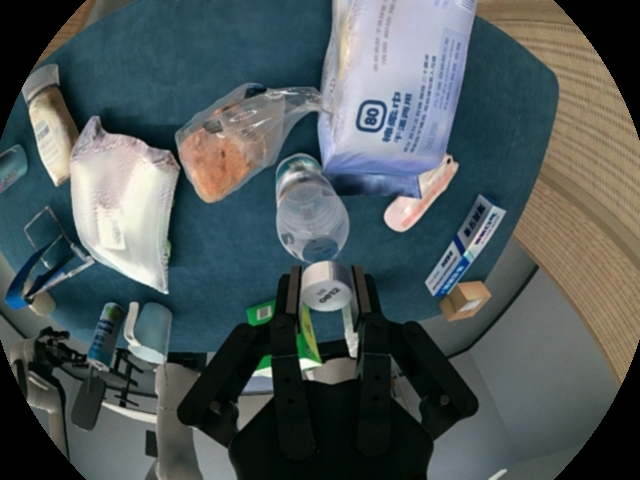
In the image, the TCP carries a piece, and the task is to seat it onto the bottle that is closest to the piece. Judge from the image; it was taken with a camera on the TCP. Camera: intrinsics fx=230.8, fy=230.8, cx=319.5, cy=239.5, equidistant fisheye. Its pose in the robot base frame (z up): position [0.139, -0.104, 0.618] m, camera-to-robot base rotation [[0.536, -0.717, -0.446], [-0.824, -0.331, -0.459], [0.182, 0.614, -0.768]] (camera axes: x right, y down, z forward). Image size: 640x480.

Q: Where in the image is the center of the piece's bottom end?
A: (326, 277)
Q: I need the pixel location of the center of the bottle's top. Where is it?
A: (324, 265)
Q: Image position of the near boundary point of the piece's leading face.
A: (321, 260)
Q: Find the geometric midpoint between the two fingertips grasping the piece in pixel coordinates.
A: (326, 282)
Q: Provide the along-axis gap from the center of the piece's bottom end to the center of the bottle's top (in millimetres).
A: 7.5 mm
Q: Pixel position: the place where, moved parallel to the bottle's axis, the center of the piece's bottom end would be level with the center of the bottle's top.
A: (324, 269)
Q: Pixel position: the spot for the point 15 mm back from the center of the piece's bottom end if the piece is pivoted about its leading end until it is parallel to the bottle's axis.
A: (331, 296)
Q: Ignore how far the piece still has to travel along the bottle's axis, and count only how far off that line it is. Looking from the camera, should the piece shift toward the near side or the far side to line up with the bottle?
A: Near side
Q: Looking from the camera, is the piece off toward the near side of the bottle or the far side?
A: Far side
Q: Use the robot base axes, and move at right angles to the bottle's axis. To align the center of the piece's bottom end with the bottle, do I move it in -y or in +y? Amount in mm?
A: +y, 1.6 mm
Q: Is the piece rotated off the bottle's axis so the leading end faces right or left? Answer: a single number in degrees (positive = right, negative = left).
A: 10
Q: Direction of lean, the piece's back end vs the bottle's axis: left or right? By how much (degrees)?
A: left, 10°
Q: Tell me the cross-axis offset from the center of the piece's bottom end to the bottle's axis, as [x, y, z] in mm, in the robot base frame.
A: [3.0, 1.6, 0.0]
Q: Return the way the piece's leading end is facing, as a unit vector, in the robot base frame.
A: [0.09, -0.15, -0.98]
